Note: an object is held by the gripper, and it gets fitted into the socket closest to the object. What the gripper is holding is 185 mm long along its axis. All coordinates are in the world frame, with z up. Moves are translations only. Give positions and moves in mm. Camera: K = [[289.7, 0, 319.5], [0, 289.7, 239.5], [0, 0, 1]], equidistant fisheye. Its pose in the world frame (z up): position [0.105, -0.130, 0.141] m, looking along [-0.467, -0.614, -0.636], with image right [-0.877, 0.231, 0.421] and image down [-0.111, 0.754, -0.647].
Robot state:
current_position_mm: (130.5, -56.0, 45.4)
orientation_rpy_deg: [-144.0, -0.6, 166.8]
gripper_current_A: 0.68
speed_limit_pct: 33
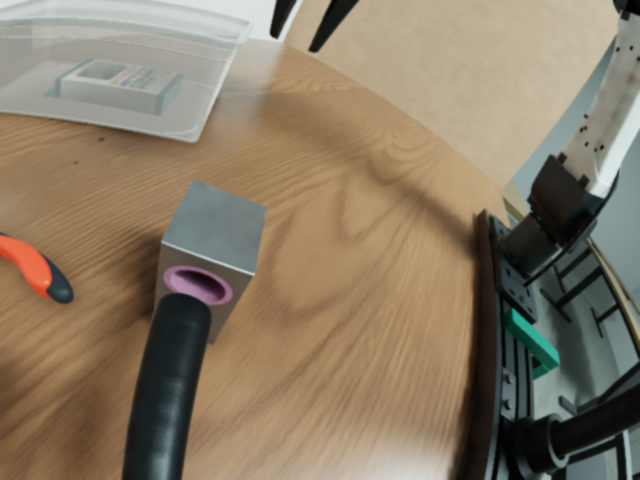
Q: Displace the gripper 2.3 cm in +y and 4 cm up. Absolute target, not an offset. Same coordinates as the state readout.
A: (130.5, -33.0, 85.4)

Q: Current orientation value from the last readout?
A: [-144.0, -0.6, 166.8]

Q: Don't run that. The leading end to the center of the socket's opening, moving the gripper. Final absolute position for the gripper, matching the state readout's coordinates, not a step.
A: (126.8, -64.5, 42.0)
